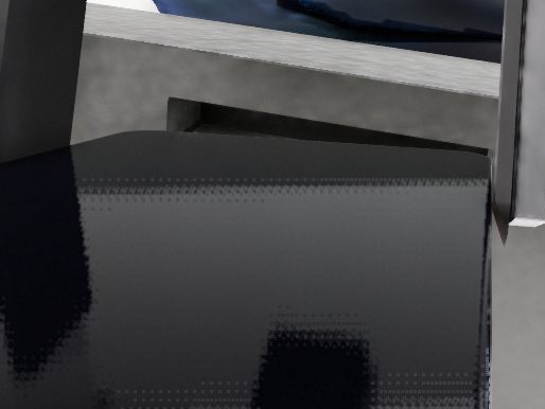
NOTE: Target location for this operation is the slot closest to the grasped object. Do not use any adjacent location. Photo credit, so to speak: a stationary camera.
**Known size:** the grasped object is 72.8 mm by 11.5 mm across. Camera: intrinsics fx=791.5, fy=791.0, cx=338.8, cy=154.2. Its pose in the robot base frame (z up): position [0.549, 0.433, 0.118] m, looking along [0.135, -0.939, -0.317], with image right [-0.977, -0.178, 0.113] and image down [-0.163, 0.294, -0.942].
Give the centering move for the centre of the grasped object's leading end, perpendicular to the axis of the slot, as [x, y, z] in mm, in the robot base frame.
[0.0, 0.0, -2.0]
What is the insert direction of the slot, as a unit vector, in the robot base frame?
[0.00, -1.00, 0.00]
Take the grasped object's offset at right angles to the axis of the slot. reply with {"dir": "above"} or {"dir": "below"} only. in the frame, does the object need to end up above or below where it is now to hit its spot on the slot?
{"dir": "below"}
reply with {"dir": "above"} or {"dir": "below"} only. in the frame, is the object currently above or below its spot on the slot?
{"dir": "above"}
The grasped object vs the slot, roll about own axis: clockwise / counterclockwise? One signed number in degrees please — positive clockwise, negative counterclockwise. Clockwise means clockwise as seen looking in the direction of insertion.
-6
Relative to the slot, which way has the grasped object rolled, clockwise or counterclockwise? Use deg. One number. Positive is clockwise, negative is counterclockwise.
-6
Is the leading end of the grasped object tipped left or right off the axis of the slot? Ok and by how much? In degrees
Right, 1°
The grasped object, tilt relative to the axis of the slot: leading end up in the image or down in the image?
Down
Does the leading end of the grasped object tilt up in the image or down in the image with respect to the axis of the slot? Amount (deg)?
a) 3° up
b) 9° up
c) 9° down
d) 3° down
c
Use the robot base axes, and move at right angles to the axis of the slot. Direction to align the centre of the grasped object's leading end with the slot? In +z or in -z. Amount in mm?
-z, 2.0 mm
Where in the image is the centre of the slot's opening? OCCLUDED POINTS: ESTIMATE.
[323, 149]
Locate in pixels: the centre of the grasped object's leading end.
[304, 168]
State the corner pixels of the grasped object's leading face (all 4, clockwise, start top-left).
[147, 129], [476, 151], [472, 210], [147, 183]
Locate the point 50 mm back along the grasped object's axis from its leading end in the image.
[220, 227]
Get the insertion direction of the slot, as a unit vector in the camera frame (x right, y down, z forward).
[0.18, -0.29, 0.94]
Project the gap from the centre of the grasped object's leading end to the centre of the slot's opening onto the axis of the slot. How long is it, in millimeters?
20.0 mm
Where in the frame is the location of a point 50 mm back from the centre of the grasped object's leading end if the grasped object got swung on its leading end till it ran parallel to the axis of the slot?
[225, 279]
